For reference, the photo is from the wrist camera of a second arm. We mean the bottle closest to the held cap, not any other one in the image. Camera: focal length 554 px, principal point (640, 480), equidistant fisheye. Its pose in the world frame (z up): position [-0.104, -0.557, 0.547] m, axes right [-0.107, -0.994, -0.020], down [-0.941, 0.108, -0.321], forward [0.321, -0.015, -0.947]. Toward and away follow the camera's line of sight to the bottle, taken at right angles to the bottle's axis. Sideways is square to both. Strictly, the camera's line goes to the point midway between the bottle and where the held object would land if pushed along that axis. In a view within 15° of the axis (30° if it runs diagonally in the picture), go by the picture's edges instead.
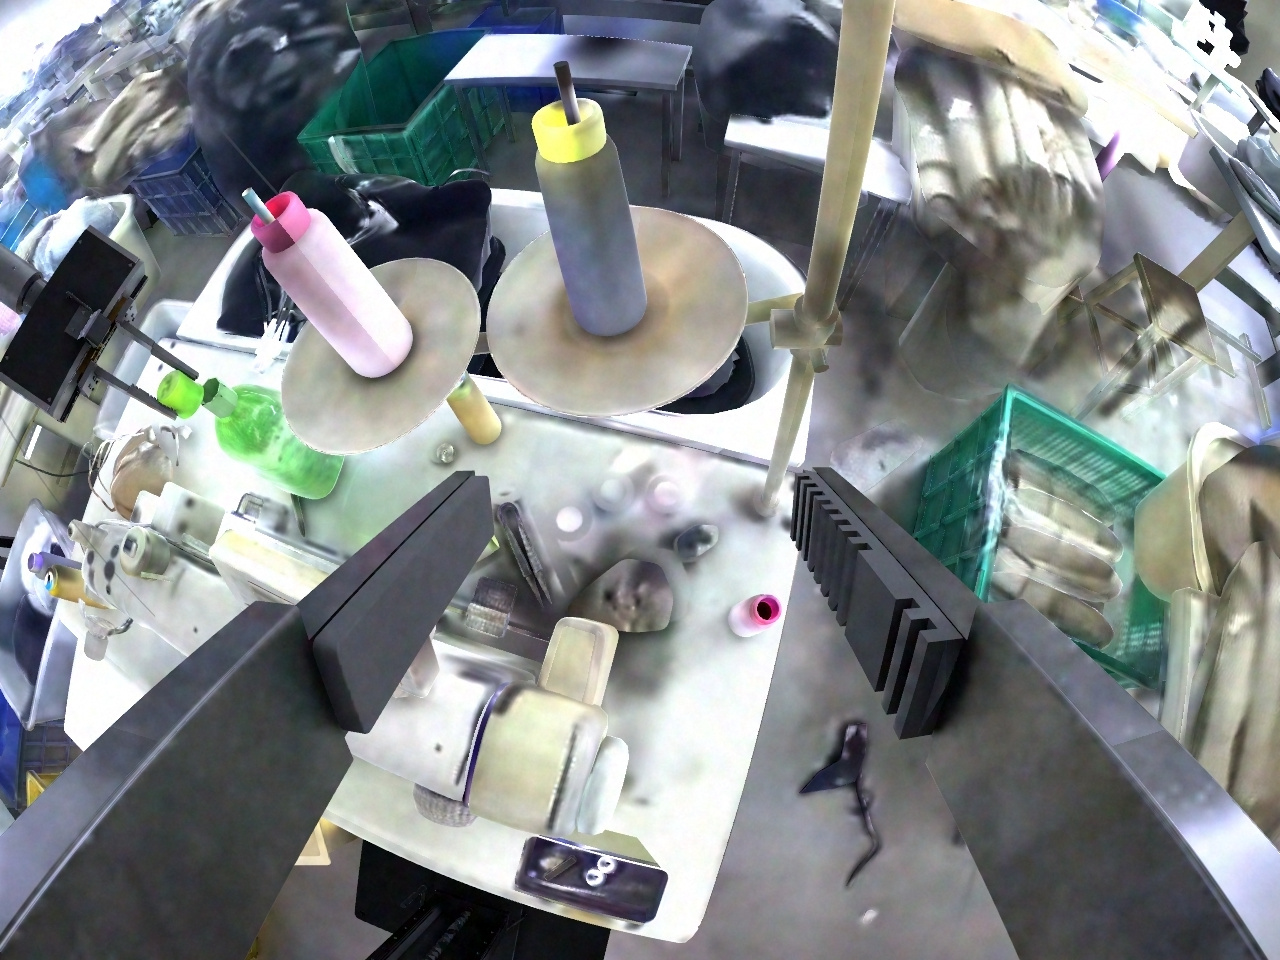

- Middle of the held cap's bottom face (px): (190, 401)
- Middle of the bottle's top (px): (209, 390)
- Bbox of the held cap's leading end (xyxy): [177, 384, 204, 418]
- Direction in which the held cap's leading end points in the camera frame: [0.03, 0.39, 0.92]
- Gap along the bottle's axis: 4 mm
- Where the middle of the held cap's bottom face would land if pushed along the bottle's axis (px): (193, 403)

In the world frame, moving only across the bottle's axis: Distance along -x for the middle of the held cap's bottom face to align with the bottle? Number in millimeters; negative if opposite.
-10

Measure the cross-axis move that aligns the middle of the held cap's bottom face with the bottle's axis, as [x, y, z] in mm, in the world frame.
[9.5, -19.5, 0.0]

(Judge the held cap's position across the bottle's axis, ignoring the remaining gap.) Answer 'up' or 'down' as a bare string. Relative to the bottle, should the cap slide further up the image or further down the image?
up

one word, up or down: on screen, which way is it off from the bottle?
down

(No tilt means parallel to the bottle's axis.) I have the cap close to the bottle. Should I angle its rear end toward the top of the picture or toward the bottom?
Bottom

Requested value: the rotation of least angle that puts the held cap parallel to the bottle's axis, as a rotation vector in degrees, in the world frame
[0, -4, 0]

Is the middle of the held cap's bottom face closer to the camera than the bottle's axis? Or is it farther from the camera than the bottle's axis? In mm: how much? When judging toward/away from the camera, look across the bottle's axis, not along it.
11 mm farther

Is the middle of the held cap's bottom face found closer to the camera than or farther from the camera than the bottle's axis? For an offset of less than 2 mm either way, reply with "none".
Farther
